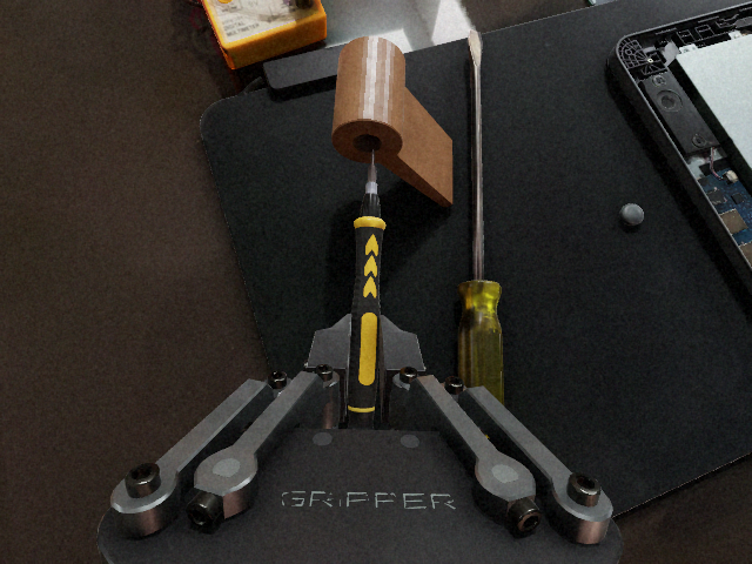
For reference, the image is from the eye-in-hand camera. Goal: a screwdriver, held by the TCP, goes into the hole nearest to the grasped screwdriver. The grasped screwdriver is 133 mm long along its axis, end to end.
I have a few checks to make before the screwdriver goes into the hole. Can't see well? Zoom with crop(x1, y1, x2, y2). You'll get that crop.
crop(300, 100, 420, 220)
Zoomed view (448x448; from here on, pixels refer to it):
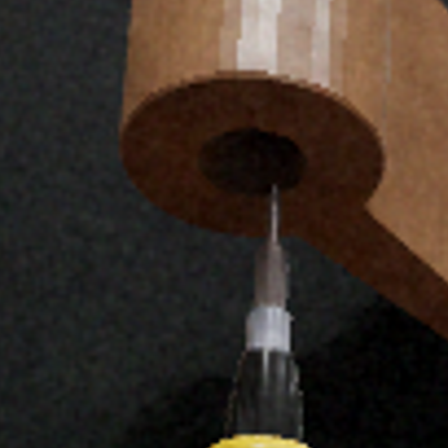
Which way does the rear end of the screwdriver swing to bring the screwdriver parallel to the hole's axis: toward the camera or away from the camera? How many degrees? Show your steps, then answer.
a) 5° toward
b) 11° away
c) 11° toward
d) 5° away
If it were straight, the screwdriver would be seen about 56° from end-on
It's seen about 67° from end-on
Its rear end leans 67 - 56 = 11° away from the camera, so its leading end points toward the camera
Final answer: c
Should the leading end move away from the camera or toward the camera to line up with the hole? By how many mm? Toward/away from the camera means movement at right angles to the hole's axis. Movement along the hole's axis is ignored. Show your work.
Leading end at (275, 183), hole at (252, 163)
Gap along the axis ≈ 0.9 mm
Pushed straight in, it lands at (275, 177)
Its miss has a component of 12.0 px away from the camera
Scale that way ≈ 4.83 px/mm
Offset = 12.0 / 4.83 = 2.5 mm
Final answer: Toward, 2.5 mm
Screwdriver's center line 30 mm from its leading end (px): (264, 419)
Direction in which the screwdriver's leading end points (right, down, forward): [0.04, -1.00, 0.08]
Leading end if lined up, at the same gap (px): (252, 170)
